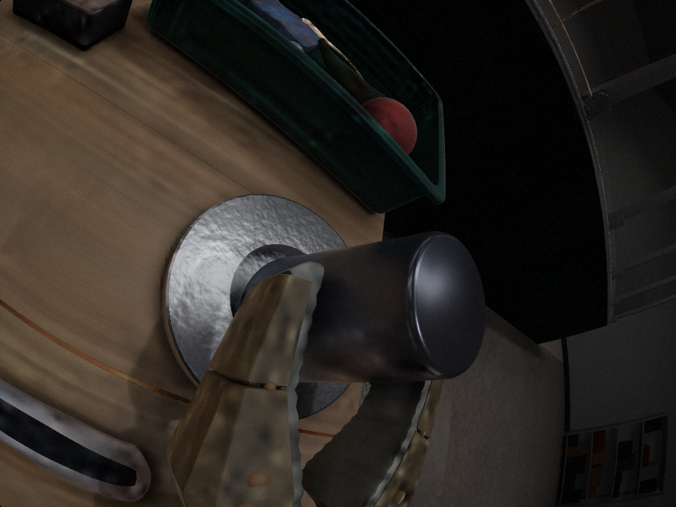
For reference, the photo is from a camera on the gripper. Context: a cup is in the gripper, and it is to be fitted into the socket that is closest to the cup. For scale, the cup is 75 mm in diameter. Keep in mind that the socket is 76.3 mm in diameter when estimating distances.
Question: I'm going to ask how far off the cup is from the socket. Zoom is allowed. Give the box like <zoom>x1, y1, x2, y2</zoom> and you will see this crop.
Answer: <zoom>130, 127, 510, 507</zoom>
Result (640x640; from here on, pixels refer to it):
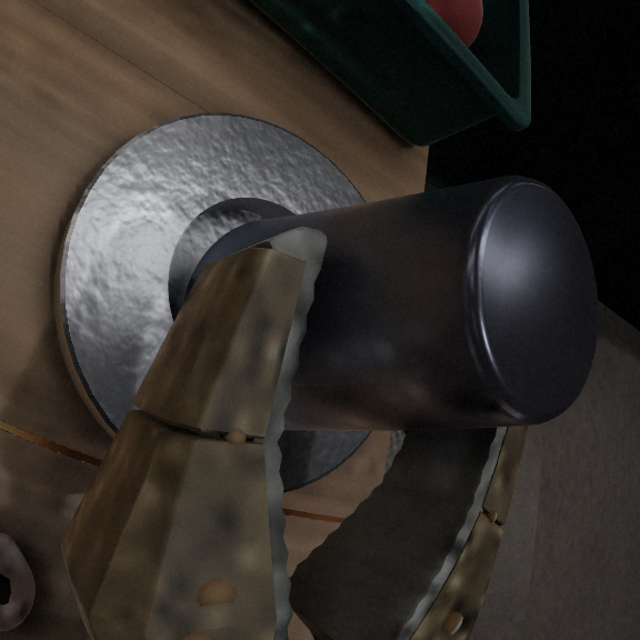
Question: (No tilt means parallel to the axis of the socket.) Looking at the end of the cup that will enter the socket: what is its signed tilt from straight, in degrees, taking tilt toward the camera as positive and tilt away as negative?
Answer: -6°
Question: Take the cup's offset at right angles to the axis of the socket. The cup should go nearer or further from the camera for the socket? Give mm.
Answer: Further, 2.6 mm.
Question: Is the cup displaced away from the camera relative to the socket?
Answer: No
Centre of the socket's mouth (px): (264, 294)
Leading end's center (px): (283, 324)
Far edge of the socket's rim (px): (338, 275)
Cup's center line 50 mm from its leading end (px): (375, 317)
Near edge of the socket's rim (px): (171, 317)
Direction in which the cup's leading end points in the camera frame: [-0.60, 0.22, 0.77]
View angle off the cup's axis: 29°
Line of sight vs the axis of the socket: 33°
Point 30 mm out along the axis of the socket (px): (312, 278)
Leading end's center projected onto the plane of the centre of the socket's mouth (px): (267, 327)
